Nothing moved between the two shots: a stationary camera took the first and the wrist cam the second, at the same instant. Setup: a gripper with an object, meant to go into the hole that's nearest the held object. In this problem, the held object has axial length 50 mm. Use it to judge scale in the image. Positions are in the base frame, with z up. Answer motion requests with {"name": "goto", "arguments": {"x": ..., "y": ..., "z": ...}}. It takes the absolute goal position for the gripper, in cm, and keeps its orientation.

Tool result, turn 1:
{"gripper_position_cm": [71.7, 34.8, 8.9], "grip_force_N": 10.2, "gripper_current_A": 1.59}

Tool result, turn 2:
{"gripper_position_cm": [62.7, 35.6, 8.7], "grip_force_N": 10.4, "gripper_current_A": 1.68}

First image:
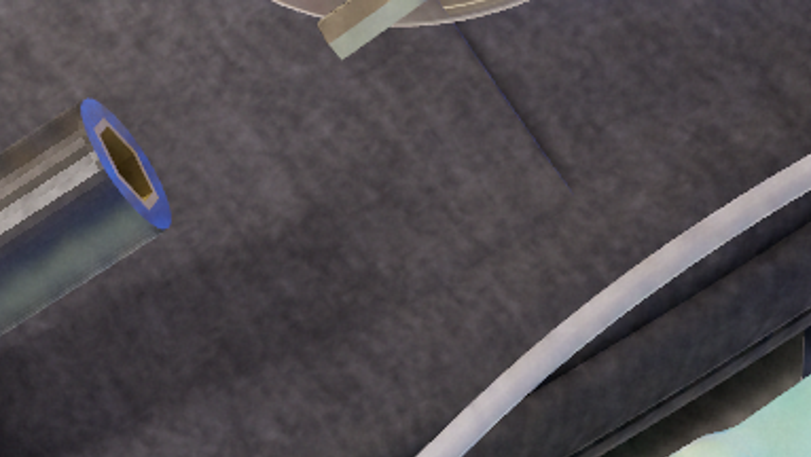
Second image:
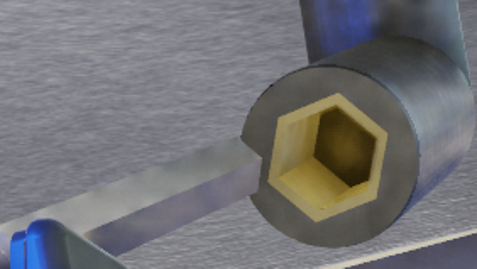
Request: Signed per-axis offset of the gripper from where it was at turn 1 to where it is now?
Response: [-9.0, 0.8, -0.2]

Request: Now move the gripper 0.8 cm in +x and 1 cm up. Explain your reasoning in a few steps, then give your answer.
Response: Now at [62.7, 35.6, 8.7]
Move by [0.8, 0.0, 1.0]
x: 62.7 + 0.8 = 63.5
y: 35.6 + 0.0 = 35.6
z: 8.7 + 1.0 = 9.7
Final answer: {"name": "goto", "arguments": {"x": 63.5, "y": 35.6, "z": 9.7}}

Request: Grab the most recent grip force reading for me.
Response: 10.4 N
